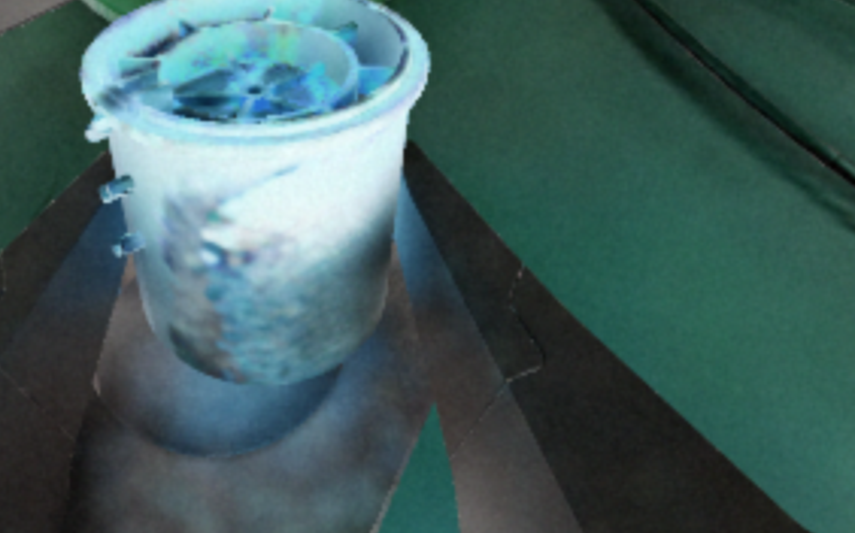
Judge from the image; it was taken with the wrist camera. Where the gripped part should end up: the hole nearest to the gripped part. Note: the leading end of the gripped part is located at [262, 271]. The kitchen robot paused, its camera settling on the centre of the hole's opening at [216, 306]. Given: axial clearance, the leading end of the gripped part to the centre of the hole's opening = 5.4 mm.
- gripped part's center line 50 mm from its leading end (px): [253, 65]
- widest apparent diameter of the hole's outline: 271 px
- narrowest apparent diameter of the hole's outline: 256 px
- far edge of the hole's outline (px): [215, 198]
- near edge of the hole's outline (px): [216, 457]
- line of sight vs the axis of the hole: 27°
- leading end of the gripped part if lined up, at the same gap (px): [215, 293]
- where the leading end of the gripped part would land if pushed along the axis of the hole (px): [262, 285]
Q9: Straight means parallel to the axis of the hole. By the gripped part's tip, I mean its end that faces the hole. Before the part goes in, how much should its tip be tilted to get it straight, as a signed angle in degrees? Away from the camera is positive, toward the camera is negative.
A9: +11°
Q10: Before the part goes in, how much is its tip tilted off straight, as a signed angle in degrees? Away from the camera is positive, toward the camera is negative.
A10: -11°
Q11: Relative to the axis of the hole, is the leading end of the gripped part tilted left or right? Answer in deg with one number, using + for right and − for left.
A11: +2
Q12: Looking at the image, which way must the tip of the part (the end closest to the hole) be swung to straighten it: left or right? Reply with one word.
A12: left
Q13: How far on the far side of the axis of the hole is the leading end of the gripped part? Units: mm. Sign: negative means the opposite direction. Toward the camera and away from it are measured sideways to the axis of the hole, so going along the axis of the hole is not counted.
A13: +4.4
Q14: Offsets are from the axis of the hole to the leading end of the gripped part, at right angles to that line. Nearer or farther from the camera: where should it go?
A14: nearer
